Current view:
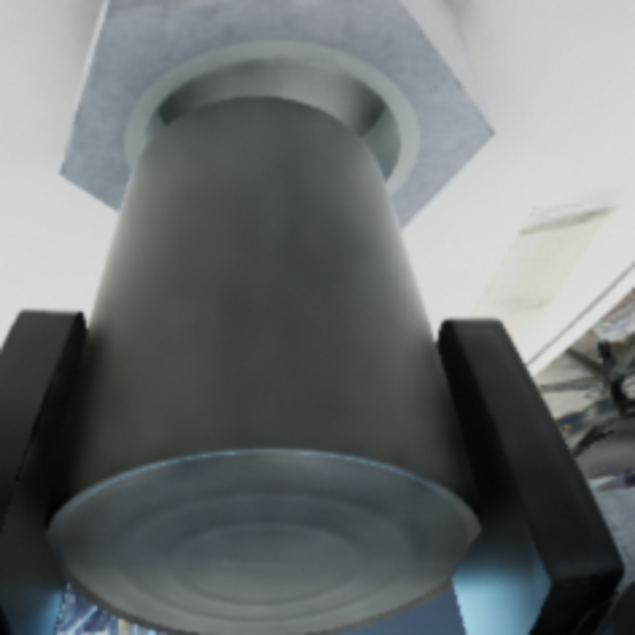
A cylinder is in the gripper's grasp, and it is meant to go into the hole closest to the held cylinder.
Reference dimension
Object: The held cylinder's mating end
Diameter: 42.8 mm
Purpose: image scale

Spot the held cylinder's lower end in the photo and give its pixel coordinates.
(256, 211)
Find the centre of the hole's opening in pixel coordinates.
(272, 155)
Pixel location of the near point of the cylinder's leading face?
(252, 92)
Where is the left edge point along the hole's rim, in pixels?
(143, 158)
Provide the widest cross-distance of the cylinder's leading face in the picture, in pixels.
259
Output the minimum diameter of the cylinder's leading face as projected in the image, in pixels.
214
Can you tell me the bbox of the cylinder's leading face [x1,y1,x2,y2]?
[126, 92, 384, 308]
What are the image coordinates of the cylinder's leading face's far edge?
(259, 308)
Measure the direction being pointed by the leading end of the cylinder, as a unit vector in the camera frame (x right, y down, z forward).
[-0.03, -0.58, 0.81]
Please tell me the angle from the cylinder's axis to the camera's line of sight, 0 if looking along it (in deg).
35
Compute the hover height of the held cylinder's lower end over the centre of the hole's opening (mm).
11
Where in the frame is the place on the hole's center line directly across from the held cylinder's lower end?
(273, 208)
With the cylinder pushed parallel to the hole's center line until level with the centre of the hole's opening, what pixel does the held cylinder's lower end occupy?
(255, 158)
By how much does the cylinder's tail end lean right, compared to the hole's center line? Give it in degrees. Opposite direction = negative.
1
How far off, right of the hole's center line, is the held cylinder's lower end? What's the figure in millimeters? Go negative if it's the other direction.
-3
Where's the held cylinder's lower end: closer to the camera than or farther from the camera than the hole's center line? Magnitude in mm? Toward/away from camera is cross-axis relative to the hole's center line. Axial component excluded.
1 mm farther
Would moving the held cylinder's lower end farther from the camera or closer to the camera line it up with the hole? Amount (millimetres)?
1 mm closer
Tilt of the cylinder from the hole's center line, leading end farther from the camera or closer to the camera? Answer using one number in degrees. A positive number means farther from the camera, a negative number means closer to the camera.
19
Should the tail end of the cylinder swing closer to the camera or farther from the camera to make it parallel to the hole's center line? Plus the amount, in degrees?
19° farther
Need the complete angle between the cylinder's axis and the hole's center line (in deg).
19
